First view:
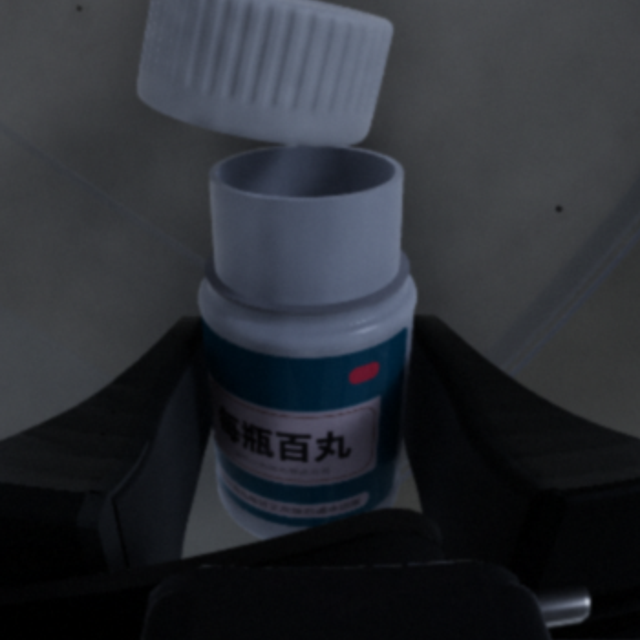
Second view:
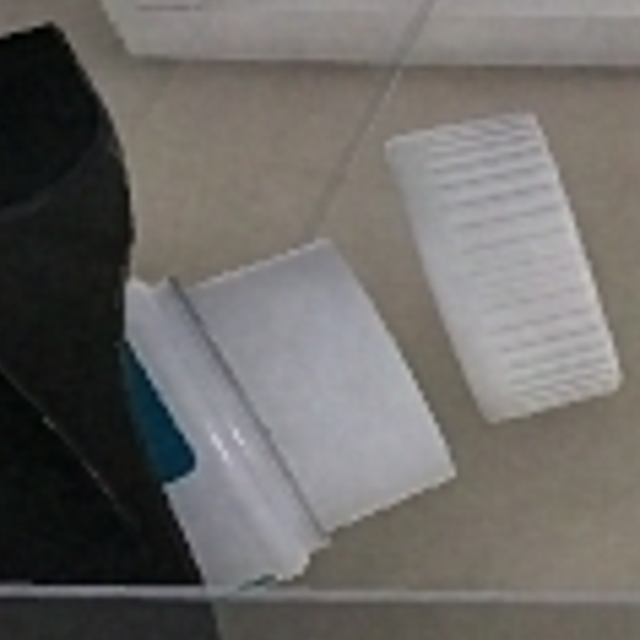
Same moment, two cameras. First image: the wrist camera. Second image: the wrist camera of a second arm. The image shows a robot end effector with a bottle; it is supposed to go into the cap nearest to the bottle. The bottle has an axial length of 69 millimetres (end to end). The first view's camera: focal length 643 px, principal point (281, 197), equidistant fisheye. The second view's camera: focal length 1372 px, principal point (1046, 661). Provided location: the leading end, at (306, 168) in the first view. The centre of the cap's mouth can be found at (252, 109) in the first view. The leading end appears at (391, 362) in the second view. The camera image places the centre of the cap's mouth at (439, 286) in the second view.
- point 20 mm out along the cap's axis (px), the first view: (229, 228)
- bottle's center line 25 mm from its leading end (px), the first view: (307, 306)
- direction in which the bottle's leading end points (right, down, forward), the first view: [-0.02, -0.95, -0.33]
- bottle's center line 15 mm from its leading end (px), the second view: (268, 410)
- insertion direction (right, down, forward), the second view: [0.92, -0.31, 0.25]
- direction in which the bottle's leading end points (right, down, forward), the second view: [0.80, -0.47, 0.37]
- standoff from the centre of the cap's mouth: 8.0 mm
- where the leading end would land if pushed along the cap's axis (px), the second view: (457, 345)
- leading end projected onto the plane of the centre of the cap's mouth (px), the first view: (316, 120)

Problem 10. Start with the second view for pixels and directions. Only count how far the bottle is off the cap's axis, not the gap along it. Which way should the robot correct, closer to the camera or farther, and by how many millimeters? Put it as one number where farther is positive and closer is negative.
+7.1 mm

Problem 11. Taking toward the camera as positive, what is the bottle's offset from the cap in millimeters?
7.1 mm

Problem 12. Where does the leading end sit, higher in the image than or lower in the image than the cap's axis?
lower

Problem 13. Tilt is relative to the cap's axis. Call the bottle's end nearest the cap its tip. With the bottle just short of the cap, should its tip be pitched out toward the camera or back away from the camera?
Out toward the camera

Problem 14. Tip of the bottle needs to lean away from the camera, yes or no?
No

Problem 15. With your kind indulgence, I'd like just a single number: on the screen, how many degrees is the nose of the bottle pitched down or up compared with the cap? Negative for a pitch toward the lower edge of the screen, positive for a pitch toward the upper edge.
+8°

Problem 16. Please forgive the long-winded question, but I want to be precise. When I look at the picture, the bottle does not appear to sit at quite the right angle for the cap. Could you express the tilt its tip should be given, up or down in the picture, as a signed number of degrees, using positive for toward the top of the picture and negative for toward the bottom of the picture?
-8°
